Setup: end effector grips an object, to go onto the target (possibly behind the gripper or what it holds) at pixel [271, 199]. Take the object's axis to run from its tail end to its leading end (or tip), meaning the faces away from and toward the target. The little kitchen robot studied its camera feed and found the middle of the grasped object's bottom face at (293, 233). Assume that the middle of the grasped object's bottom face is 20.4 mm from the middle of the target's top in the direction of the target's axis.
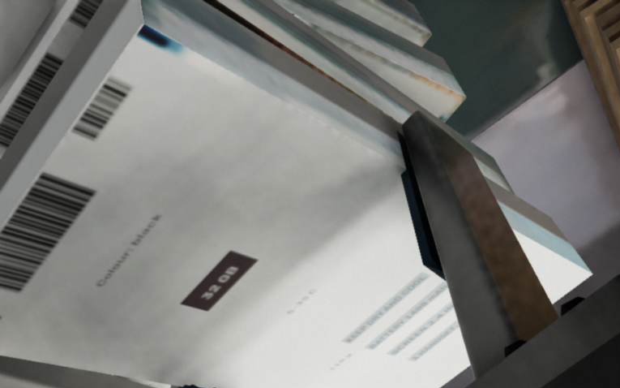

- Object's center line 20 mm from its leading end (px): (312, 289)
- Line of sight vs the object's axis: 50°
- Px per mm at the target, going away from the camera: 2.3
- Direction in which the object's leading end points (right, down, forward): [-0.27, -0.68, 0.68]
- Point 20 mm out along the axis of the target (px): (281, 247)
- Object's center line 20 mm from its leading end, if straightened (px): (306, 290)
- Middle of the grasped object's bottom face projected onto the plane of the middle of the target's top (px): (282, 184)
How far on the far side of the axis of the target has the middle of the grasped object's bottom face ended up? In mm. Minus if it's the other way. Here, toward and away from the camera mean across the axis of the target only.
-5.0
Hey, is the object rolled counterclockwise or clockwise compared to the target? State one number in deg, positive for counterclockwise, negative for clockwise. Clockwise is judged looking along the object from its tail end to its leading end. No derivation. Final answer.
0
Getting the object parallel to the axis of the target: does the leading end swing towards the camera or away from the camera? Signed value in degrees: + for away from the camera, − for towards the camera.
+1
